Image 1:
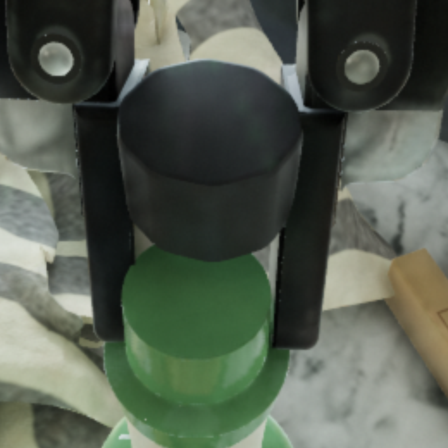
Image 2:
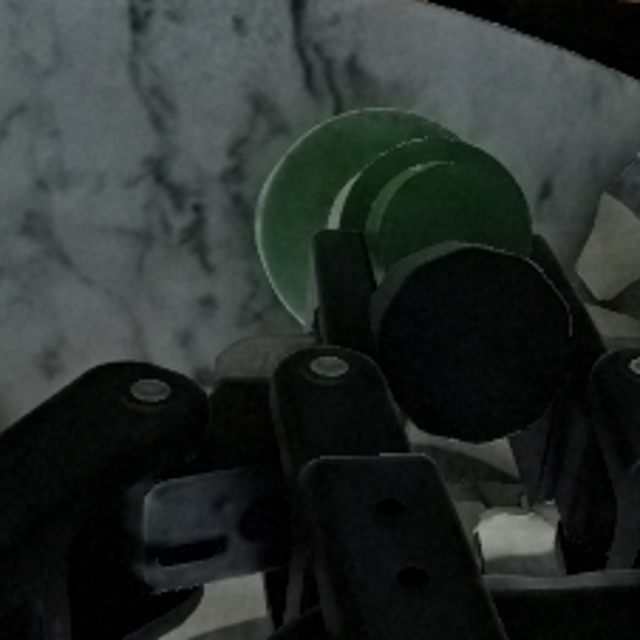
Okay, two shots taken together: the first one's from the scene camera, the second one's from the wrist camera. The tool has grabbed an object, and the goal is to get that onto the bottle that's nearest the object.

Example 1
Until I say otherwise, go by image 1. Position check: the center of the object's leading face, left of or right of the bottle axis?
right
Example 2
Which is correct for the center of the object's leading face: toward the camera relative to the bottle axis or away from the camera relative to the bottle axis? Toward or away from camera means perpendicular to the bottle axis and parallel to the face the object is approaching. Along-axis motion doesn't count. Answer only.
away
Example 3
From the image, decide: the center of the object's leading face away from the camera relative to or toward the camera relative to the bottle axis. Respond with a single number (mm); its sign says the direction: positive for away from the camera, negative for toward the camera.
11.3
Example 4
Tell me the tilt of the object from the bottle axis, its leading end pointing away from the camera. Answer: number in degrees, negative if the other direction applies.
-1
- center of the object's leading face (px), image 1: (209, 196)
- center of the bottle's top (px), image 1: (196, 292)
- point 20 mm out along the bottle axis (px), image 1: (196, 195)
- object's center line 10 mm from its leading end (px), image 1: (210, 143)
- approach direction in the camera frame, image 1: [-0.02, 0.60, 0.80]
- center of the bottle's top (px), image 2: (456, 239)
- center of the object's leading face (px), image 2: (453, 333)
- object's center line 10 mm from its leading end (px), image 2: (468, 343)
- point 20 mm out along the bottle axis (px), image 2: (487, 243)
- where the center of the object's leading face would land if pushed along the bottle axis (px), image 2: (444, 328)
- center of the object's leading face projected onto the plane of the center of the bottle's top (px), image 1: (209, 224)
